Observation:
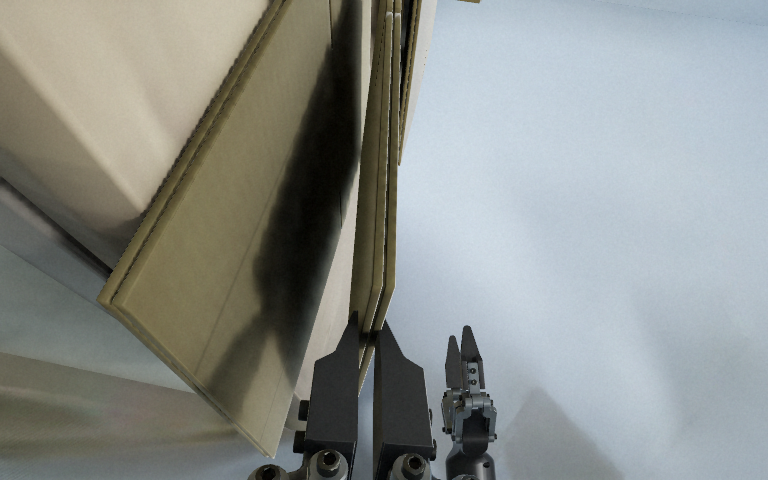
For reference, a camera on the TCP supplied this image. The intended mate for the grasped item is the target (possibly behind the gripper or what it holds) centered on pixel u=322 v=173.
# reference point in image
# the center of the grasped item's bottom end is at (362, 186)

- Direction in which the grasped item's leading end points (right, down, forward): [-0.99, -0.10, -0.09]
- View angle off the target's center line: 77°
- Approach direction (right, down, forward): [-0.98, -0.18, 0.06]
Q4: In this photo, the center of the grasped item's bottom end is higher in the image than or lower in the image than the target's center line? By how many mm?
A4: Lower, 3.0 mm
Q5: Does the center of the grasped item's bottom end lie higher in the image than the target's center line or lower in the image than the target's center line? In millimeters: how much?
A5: Lower, 3.0 mm
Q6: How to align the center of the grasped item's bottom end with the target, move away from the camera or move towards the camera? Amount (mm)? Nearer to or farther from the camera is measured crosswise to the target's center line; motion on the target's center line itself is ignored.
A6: Hard to tell from this view: somewhere between 2.0 mm away and 14.0 mm away. A closer look or another angle would help.
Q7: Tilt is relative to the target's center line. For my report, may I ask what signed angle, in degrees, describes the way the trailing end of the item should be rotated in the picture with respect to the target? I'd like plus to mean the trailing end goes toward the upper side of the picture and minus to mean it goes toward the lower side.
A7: -4°
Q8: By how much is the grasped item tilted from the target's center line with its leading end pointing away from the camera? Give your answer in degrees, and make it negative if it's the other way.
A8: -9
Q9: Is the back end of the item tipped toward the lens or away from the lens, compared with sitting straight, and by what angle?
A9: Away from the lens, 9°
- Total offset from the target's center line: 5.5 mm
